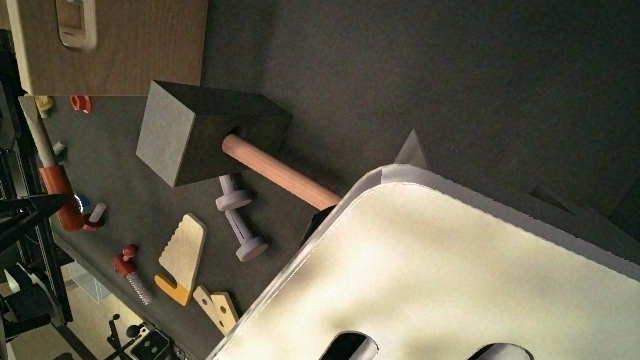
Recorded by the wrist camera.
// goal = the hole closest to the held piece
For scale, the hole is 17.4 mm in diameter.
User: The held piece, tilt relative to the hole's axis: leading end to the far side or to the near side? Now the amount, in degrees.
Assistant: Near side, 4°
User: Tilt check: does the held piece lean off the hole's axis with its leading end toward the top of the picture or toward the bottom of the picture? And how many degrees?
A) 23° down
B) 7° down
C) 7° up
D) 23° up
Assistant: B
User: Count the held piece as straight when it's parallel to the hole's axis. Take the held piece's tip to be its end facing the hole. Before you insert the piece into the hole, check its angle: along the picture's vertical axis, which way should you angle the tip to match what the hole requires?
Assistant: Up
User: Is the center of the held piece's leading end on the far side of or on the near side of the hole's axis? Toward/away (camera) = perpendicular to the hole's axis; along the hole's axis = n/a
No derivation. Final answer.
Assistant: Near side
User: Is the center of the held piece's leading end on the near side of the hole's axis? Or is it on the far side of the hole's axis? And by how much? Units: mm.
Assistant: Near side, 6.7 mm
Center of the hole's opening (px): (235, 136)
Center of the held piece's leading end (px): (228, 142)
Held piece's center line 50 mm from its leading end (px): (291, 179)
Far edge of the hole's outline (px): (240, 141)
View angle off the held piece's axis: 59°
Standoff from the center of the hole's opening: 3.0 mm
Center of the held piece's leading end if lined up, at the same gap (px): (238, 139)
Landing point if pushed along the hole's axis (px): (225, 139)
